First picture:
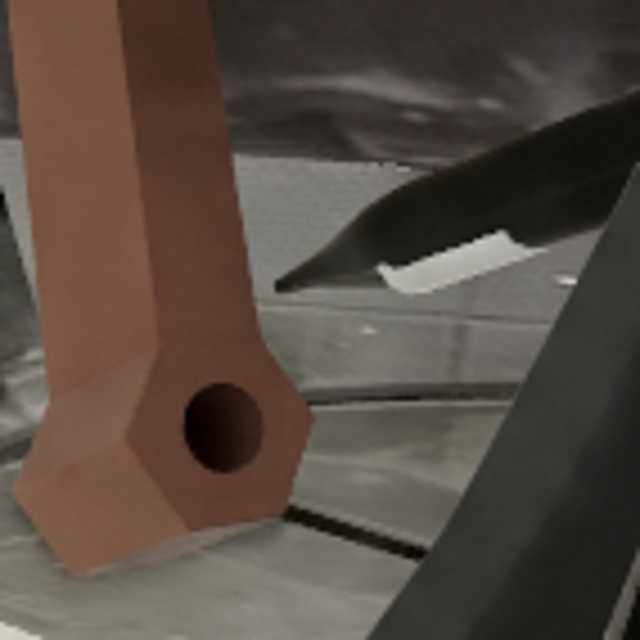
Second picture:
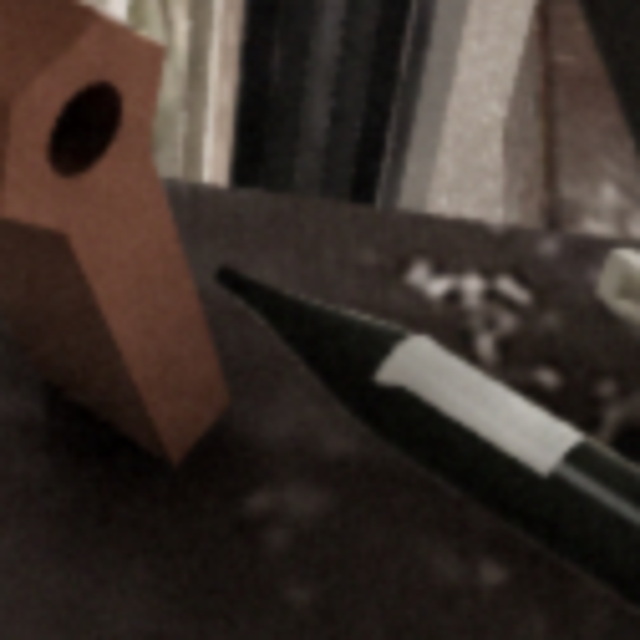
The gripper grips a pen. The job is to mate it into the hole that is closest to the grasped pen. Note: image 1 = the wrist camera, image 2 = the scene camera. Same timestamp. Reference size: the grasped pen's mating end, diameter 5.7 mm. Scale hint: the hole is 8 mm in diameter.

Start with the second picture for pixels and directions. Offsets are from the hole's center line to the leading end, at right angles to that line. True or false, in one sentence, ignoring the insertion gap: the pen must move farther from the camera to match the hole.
False, it must not move farther from the camera.
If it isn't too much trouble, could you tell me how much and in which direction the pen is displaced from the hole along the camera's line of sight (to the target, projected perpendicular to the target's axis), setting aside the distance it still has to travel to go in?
9 mm away from the camera
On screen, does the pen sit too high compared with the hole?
No
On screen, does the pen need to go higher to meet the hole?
Yes
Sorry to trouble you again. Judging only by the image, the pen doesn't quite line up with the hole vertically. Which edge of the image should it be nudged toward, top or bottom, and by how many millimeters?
Top, 4 mm
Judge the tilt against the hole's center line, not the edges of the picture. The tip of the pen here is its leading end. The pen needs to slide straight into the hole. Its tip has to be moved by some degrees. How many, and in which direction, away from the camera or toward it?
4 degrees, toward the camera.
